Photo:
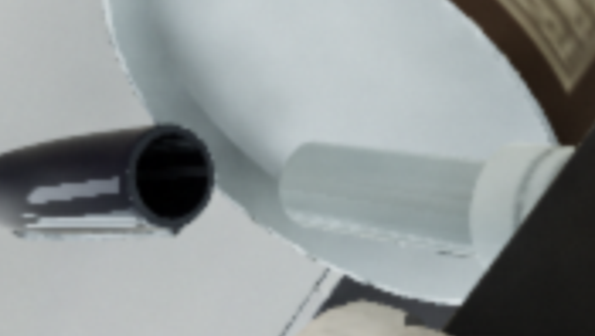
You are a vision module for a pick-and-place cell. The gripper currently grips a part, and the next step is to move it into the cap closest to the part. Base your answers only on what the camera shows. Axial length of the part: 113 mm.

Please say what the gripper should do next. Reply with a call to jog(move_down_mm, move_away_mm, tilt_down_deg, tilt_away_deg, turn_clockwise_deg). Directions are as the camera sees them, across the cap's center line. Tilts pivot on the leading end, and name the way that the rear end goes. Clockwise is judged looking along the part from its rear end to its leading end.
jog(-2.1, 0.6, -8, 0, 0)
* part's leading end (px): (312, 183)
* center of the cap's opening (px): (172, 175)
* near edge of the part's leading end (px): (279, 186)
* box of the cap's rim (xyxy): [135, 133, 207, 218]
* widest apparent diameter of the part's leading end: 85 px
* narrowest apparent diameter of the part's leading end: 62 px
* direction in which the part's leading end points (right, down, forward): [-0.77, -0.02, 0.64]
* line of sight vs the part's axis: 43°
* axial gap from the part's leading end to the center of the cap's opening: 25.5 mm
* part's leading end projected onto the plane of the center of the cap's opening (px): (169, 193)
